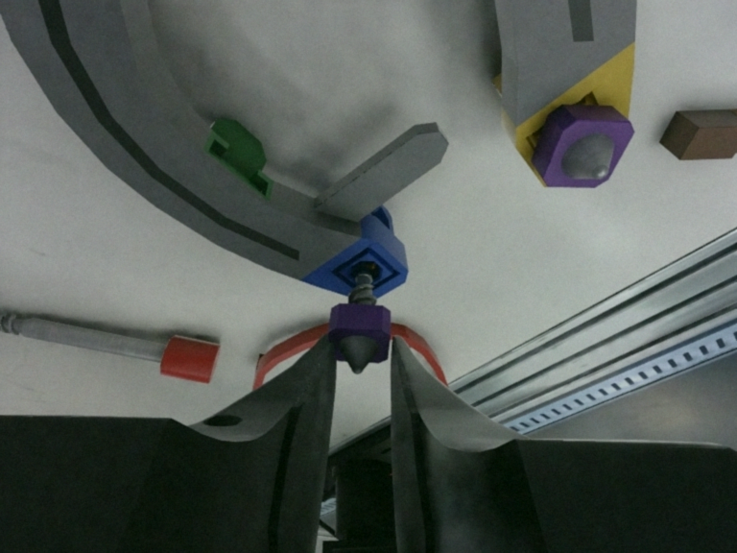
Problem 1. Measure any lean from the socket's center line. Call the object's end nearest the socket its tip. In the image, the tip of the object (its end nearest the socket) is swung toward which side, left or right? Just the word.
right
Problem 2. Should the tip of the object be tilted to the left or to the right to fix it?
The tip should be tilted to the left.
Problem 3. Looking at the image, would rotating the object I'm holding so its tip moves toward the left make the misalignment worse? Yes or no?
No
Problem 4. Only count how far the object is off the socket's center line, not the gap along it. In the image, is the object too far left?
Yes
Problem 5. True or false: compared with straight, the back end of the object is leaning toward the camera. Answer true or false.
false
